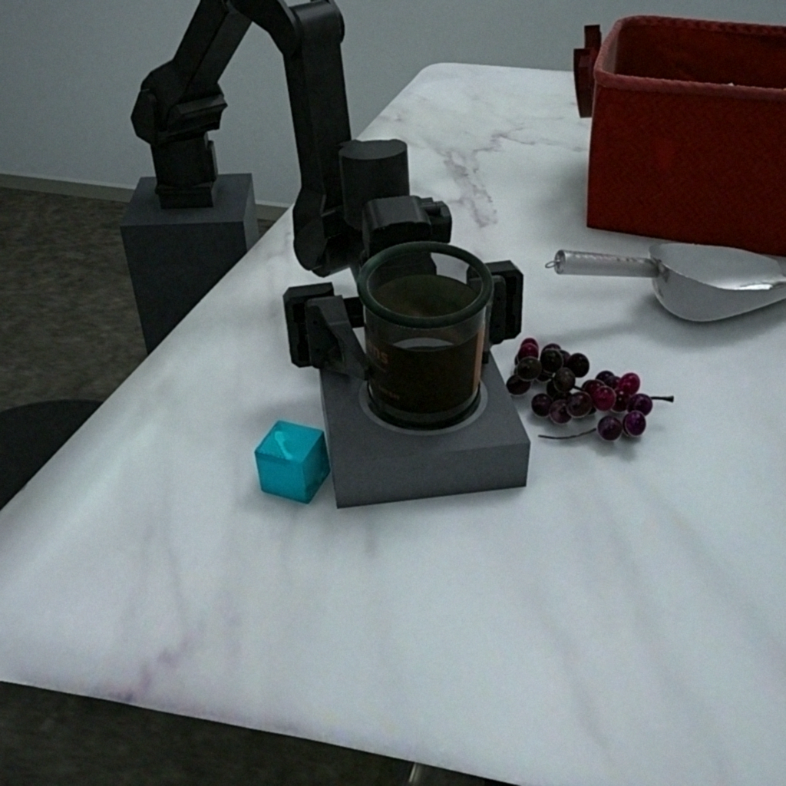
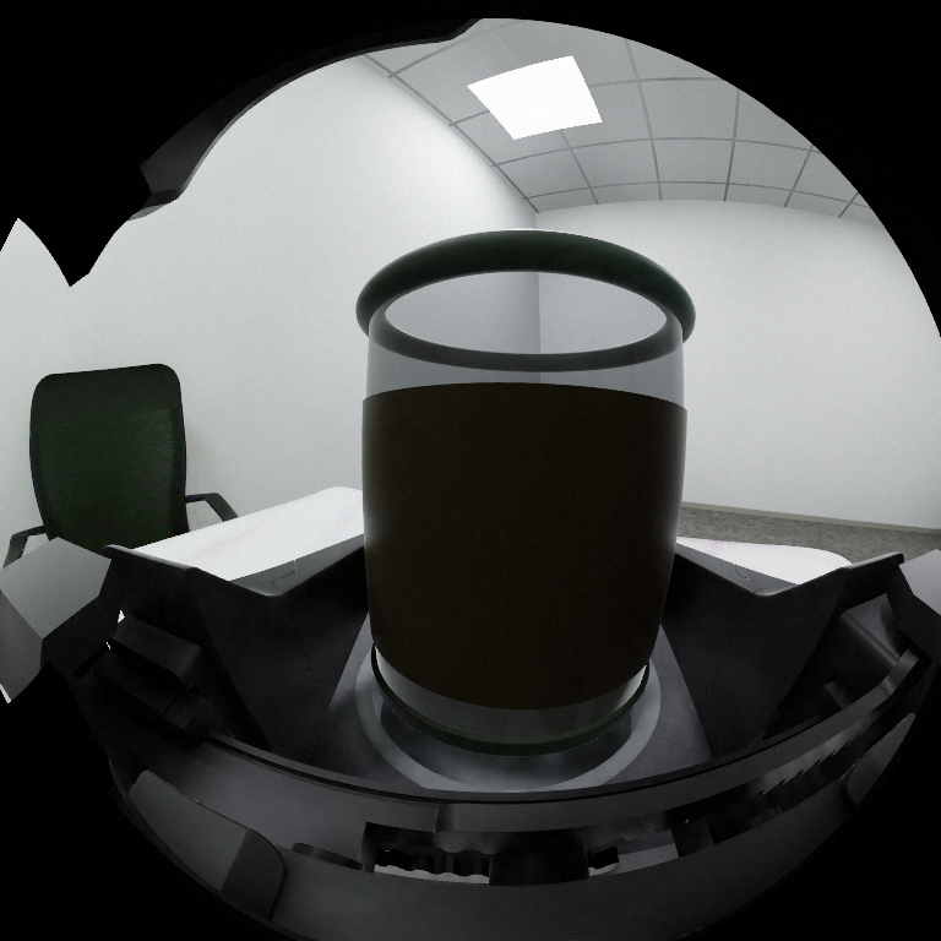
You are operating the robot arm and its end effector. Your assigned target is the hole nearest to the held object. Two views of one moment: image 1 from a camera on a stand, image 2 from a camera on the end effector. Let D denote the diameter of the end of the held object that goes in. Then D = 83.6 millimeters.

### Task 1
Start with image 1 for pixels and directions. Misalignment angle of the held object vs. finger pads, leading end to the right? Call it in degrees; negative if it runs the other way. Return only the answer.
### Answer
+1
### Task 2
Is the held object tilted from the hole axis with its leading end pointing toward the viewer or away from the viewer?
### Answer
away
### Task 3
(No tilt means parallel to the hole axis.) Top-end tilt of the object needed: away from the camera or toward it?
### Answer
The top end needs tilting 8° away from the camera.
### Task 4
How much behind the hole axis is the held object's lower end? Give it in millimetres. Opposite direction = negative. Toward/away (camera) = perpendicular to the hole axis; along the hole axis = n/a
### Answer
-0.4
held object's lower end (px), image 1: [423, 387]
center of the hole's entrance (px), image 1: [423, 394]
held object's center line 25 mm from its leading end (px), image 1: [423, 363]
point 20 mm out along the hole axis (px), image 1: [423, 372]
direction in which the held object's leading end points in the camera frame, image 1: [0.02, 0.72, 0.70]
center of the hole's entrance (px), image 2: [510, 672]
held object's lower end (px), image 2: [510, 657]
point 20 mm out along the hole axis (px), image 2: [513, 623]
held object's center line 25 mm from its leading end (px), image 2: [516, 584]
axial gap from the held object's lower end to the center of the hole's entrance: 6.3 mm
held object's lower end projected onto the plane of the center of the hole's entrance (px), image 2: [509, 671]
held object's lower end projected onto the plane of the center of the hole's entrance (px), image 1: [423, 394]
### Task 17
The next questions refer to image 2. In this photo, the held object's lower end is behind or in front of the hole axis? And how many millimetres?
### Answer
0.4 mm behind
